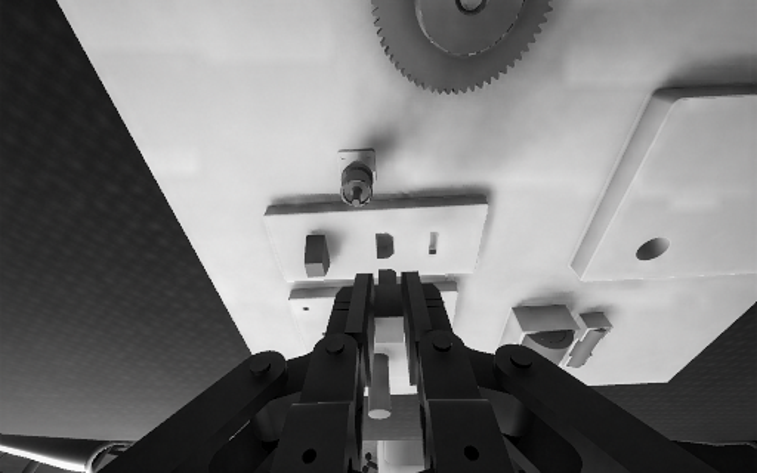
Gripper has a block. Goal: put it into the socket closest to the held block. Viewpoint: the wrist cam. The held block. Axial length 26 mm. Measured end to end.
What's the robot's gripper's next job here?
Tilt the block's back end 6° towards the camera, pivoting on its leading end. Move the block 3.8 mm away from the camera. Then guide it straight in.

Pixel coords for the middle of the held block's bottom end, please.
(387, 280)

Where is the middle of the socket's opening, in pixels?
(385, 246)

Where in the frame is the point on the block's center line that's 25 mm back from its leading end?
(389, 328)

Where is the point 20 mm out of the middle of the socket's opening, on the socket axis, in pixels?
(386, 271)

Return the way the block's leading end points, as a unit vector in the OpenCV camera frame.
[0.00, -0.70, 0.72]

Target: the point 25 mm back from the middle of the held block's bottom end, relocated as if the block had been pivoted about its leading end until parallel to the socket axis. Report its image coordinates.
(390, 324)

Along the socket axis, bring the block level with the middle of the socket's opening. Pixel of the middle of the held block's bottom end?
(385, 240)

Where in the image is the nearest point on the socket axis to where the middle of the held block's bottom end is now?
(387, 285)

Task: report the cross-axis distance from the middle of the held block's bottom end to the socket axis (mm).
3.8 mm
